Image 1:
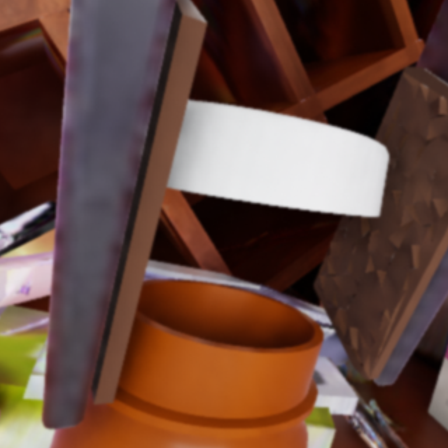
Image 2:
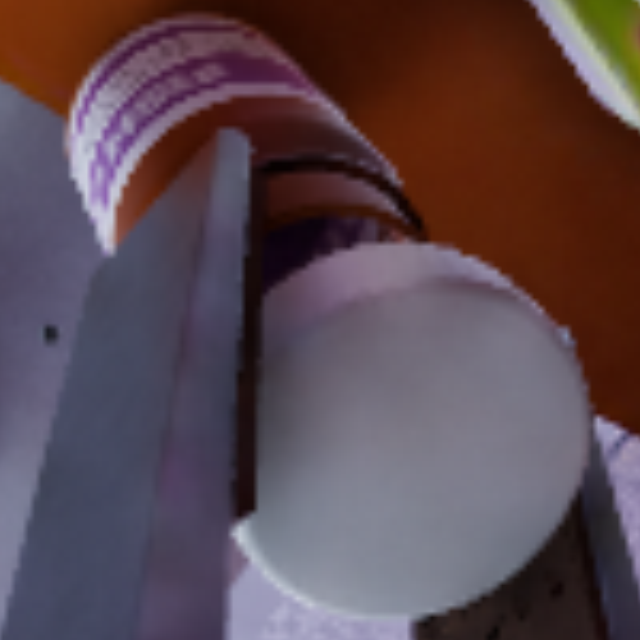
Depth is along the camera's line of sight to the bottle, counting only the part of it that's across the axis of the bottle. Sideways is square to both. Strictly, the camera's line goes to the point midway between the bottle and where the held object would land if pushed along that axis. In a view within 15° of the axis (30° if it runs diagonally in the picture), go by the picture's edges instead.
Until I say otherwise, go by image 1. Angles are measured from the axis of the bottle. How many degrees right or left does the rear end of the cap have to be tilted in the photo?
7° right.
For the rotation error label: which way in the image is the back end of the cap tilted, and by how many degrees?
Left, 7°
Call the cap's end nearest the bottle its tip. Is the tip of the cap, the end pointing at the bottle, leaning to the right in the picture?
Yes
